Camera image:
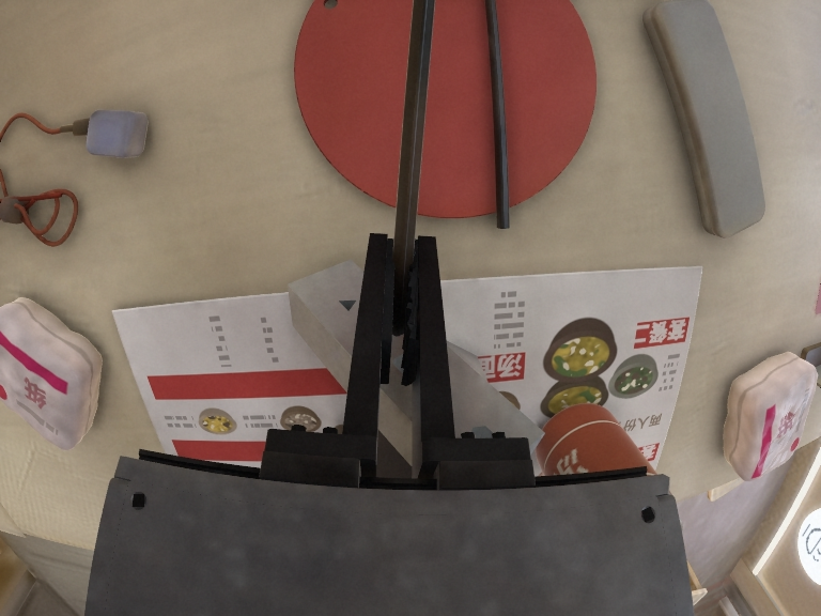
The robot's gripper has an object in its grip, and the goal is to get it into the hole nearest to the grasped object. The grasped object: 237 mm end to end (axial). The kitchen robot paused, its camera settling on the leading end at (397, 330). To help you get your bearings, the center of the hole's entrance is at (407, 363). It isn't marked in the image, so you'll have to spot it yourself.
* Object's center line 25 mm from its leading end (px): (401, 273)
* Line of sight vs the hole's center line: 41°
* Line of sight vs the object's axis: 52°
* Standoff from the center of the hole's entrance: 14.8 mm
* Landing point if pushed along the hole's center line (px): (394, 356)

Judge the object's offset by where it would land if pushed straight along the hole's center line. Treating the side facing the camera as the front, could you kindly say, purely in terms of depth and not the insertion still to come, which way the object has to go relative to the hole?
Toward the front

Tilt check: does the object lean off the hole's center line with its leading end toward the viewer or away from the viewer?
Toward

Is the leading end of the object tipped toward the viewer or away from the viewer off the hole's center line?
Toward

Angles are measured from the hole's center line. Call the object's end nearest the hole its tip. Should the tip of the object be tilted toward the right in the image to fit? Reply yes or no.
no

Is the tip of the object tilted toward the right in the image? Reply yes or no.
yes
